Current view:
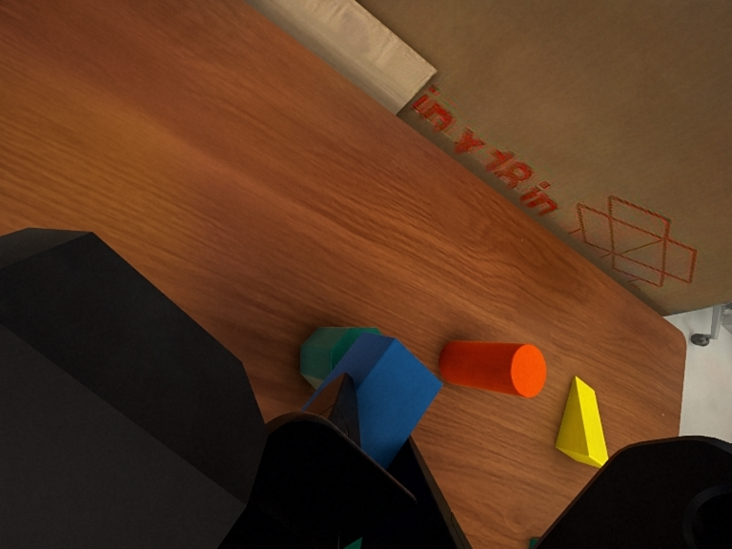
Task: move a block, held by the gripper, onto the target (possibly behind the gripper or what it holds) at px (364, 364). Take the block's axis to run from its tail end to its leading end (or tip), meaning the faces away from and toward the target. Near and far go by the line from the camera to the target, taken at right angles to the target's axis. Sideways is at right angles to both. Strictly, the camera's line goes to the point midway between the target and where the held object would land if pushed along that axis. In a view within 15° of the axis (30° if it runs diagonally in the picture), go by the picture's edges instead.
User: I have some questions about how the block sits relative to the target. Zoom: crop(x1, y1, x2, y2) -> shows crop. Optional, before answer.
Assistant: crop(200, 280, 460, 540)
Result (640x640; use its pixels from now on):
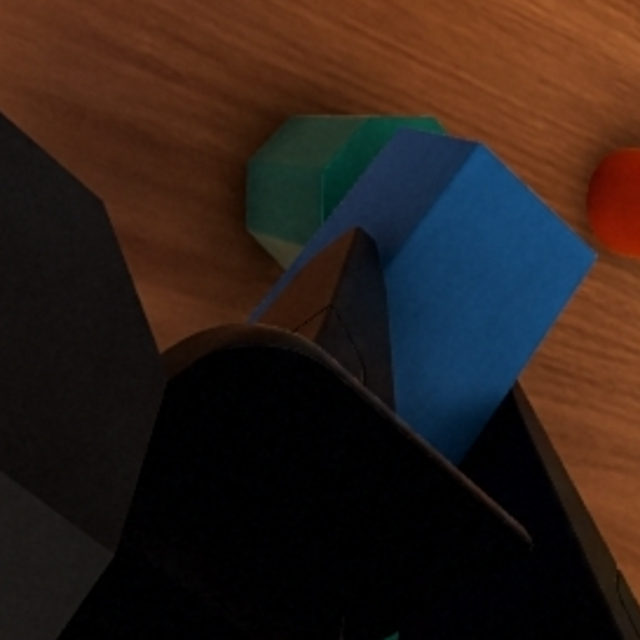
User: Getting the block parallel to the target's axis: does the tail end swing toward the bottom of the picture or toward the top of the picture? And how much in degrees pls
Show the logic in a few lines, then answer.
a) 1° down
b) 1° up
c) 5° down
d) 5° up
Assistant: Leading end at [349, 314]
20 mm back along its center line: [398, 348]
If it were straight, that would be at [407, 337]
The difference has a component of 13.0 px toward the bottom of the picture
At about 7.08 px/mm, that's 13.0 / 7.08 = 1.8 mm
Its tail end leans asin(1.8 / 20) = 5° that way, so its leading end points toward the top of the picture
Answer: d
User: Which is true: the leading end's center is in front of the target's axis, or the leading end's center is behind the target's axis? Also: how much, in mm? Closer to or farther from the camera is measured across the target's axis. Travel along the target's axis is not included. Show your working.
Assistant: Leading end at [349, 314], target at [404, 207]
Gap along the axis ≈ 16.9 mm
Pushed straight on, it lands at [309, 297]
Its miss has a component of 68.5 px toward the viewer
Scale that way ≈ 4.7 px/mm
Offset = 68.5 / 4.7 = 14.6 mm
Answer: in front, 14.6 mm
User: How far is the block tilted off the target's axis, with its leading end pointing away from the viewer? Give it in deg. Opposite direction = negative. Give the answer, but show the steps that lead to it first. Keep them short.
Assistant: If it were straight, the block would be seen about 28° from end-on
It's seen about 26° from end-on
Its tail end leans 28 - 26 = 2° toward the viewer, so its leading end points away from the viewer
Answer: 2
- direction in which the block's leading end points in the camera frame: [-0.42, 0.05, 0.91]
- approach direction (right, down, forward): [-0.49, 0.11, 0.86]
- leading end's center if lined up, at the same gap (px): [449, 215]
